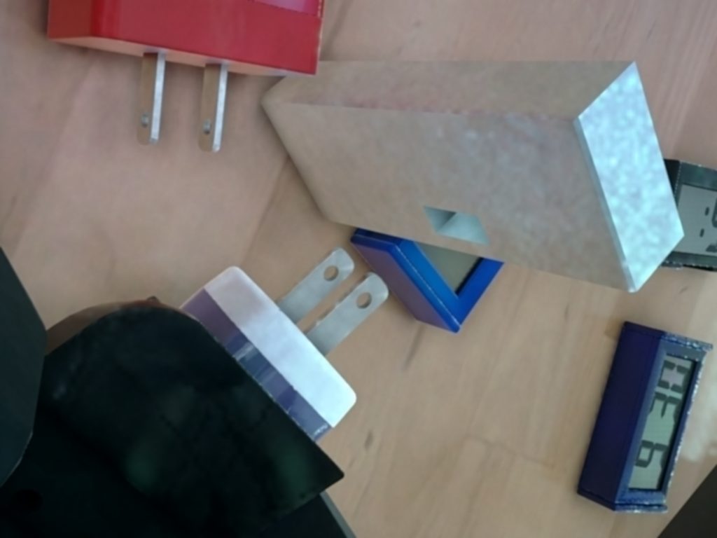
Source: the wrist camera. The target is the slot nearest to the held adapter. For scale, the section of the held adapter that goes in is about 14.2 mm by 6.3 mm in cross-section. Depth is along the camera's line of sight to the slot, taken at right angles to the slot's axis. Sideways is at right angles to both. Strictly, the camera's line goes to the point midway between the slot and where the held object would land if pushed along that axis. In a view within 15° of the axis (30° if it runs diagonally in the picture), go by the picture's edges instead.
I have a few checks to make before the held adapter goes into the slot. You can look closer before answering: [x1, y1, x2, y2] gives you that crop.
[220, 90, 570, 440]
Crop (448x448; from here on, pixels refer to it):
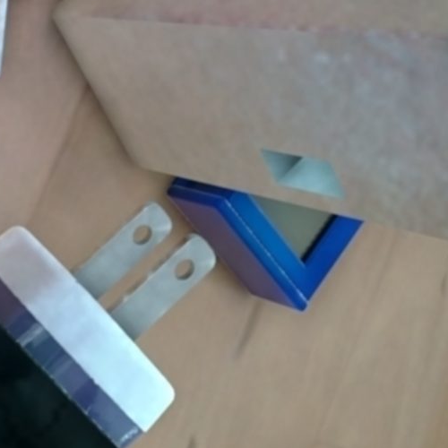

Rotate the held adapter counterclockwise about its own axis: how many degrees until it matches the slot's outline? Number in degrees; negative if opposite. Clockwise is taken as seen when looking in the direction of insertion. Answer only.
3

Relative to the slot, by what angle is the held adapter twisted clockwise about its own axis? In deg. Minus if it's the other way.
3

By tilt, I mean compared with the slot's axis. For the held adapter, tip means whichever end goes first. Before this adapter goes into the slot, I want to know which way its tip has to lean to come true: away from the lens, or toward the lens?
Away from the lens

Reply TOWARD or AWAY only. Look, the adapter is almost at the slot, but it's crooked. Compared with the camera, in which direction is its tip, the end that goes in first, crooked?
TOWARD
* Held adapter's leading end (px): (184, 227)
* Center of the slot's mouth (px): (301, 173)
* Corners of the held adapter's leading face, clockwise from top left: (150, 196), (199, 232), (220, 260), (171, 223)
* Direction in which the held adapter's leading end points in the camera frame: [0.73, -0.67, 0.12]
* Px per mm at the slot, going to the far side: 3.4
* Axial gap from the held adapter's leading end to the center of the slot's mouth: 19.2 mm
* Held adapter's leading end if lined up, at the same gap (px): (216, 257)
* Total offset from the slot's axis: 6.2 mm
